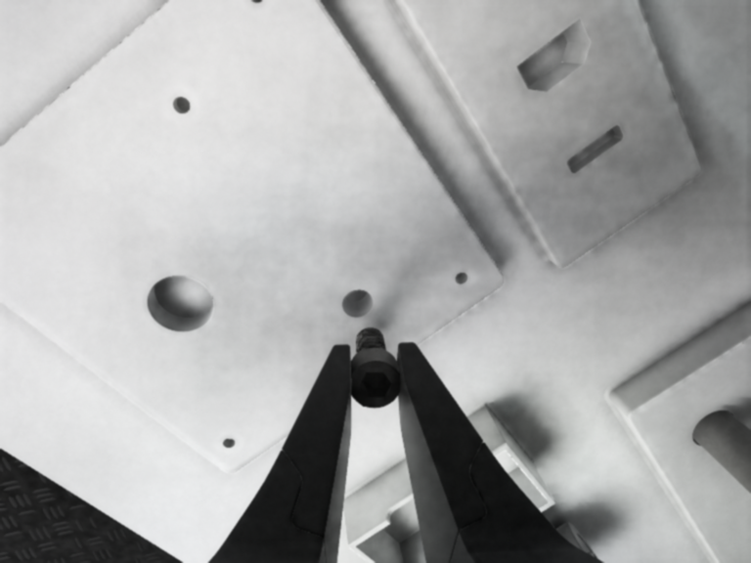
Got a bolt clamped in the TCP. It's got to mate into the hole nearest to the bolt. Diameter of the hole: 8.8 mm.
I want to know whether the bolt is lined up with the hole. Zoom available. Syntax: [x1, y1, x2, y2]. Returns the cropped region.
[280, 250, 450, 420]
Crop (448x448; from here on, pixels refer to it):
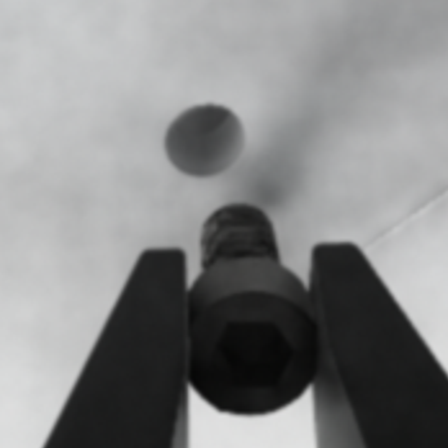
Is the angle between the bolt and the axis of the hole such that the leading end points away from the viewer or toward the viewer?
Away
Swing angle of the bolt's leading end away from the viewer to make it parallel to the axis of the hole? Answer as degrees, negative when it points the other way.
-10
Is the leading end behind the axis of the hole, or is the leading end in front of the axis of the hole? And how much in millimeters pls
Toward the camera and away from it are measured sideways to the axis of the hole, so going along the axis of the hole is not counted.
9.5 mm behind
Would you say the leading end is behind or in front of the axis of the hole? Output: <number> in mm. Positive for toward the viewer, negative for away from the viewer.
-9.5
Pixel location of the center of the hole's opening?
(206, 141)
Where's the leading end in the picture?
(237, 236)
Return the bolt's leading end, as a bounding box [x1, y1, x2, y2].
[200, 201, 273, 270]
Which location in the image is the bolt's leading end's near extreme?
(227, 202)
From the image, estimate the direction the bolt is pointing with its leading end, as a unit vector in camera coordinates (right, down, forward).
[-0.06, -0.27, 0.96]
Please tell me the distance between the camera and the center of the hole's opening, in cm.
15.0 cm
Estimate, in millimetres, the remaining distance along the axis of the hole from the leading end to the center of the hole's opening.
5.6 mm
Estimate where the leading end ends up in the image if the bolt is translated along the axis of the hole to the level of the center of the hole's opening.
(229, 210)
